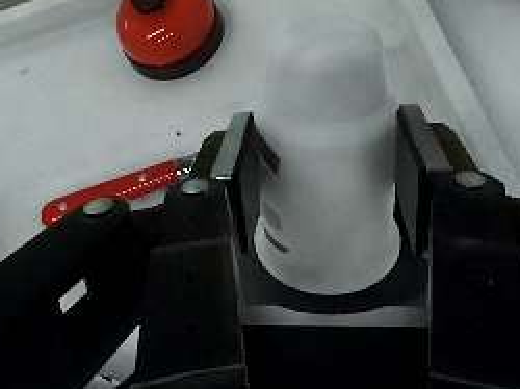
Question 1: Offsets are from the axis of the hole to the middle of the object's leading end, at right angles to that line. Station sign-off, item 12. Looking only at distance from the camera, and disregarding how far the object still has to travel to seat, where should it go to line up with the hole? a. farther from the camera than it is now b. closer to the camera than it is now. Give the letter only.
a

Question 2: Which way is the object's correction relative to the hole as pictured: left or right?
Right

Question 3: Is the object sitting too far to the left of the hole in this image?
Yes

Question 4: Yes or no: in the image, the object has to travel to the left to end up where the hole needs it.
No

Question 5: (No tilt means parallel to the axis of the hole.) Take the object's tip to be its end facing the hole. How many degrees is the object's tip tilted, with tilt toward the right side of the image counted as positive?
2°

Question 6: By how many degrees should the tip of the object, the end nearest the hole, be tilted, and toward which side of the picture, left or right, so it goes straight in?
2° to the left

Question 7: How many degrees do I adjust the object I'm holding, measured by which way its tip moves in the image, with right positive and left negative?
-2°

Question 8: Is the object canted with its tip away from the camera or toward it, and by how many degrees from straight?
Tip toward the camera, 11°

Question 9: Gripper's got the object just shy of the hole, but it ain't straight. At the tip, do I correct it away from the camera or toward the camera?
Away
